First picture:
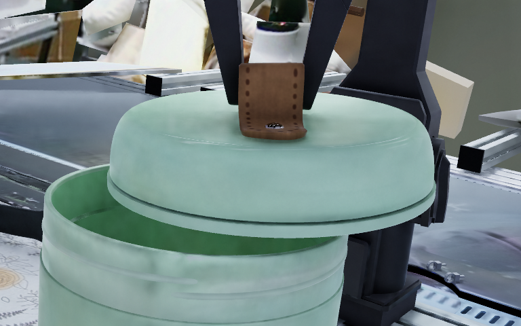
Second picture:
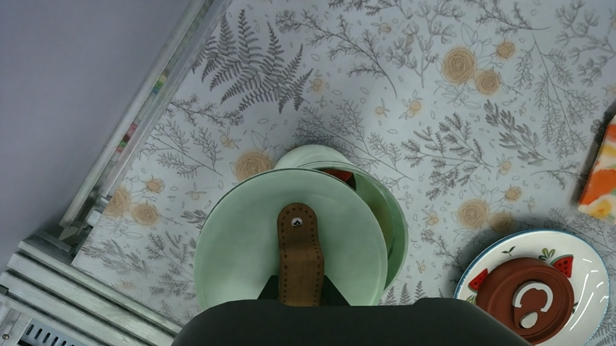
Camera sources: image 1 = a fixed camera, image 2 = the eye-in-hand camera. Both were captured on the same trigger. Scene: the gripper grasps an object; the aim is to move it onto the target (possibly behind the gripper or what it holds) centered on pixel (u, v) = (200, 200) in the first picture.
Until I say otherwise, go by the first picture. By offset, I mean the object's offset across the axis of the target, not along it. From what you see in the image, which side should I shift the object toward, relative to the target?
The left

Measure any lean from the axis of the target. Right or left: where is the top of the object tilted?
left

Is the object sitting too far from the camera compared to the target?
Yes

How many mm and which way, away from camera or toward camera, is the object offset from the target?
3.6 mm away from the camera.
